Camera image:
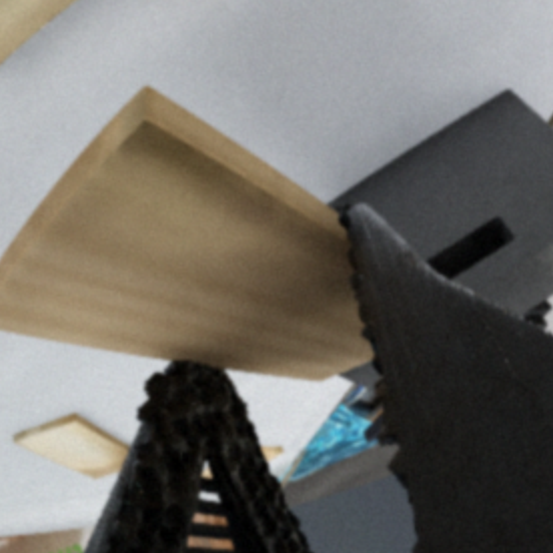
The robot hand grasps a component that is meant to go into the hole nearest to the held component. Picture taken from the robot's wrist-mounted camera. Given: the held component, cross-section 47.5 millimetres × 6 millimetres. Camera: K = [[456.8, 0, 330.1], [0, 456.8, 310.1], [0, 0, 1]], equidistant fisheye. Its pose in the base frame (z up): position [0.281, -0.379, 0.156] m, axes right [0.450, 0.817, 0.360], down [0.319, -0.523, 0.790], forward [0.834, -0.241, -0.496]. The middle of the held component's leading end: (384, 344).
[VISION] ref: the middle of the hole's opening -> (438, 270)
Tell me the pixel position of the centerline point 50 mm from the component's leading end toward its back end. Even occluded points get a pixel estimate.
(274, 309)

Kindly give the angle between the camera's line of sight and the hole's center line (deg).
28°

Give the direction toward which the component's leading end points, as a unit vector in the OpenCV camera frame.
[0.52, 0.20, 0.83]

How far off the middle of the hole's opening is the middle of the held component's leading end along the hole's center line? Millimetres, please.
9.5 mm

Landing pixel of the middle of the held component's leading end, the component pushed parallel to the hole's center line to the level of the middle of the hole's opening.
(395, 352)

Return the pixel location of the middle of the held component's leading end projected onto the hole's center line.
(430, 257)

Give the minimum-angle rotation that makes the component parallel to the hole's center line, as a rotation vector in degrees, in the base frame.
[0, -4, -7]

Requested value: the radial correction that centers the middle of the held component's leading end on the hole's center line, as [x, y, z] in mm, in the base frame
[0.0, 24.0, -15.8]

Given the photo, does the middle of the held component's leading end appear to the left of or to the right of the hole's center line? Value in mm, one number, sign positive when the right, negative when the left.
-15.5

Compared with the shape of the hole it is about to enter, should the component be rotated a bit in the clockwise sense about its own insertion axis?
No

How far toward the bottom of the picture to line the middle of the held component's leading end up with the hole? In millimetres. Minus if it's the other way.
-24.2

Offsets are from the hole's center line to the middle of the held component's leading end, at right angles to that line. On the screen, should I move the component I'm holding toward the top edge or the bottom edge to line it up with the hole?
top

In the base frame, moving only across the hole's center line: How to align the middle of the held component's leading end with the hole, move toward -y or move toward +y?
+y

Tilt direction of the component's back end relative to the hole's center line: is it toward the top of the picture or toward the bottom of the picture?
Down

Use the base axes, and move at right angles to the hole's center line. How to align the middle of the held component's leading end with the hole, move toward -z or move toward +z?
-z

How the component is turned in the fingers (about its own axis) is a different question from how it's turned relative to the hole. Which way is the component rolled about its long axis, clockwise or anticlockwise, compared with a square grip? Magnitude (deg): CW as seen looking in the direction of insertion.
Clockwise, 11°

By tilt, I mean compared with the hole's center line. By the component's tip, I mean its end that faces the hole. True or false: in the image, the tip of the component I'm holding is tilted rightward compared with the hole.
True

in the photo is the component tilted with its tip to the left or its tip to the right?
right
